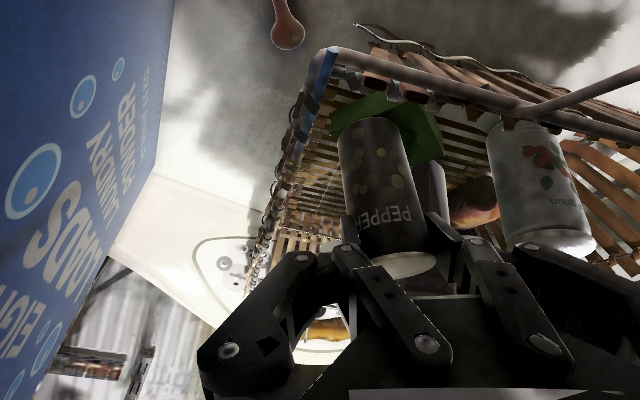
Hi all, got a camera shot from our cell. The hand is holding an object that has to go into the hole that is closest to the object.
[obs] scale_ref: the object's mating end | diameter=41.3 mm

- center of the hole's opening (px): (389, 145)
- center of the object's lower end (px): (367, 138)
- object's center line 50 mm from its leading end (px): (381, 202)
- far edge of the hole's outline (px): (387, 164)
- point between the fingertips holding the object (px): (385, 227)
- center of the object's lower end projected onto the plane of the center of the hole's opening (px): (367, 128)

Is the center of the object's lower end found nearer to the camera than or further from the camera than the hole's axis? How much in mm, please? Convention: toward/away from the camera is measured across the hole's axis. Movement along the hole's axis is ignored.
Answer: nearer, 17.2 mm

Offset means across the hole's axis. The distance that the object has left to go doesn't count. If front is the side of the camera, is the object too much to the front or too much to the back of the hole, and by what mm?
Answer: Too much to the front, 17.2 mm.

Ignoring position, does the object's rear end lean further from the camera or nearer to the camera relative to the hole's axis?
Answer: further

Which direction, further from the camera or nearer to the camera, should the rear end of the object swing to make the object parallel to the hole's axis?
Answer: nearer

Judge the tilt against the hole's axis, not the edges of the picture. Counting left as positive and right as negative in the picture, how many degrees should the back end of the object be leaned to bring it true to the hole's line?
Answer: 12°

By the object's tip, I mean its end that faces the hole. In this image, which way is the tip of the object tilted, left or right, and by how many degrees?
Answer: Left, 12 degrees
